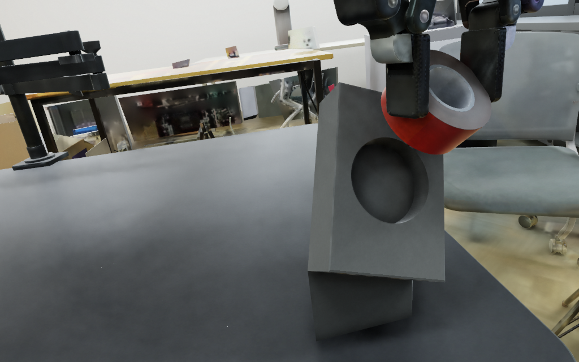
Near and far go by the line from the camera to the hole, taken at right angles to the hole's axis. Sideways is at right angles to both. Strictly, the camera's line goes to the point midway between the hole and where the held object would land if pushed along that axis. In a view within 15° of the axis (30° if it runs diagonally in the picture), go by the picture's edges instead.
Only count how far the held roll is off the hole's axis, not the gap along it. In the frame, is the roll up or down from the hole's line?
It's up from the line in the frame.
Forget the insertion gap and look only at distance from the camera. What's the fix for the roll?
Move it toward the camera.
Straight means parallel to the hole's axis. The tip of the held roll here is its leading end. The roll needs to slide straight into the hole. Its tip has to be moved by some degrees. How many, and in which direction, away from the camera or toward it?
9 degrees, away from the camera.
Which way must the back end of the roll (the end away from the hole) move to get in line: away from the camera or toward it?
Toward it
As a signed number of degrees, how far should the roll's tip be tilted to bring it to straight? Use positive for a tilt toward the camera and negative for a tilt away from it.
-9°
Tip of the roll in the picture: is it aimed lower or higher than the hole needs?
lower
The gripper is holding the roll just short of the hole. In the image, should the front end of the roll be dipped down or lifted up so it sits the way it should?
up
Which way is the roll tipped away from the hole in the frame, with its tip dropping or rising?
dropping
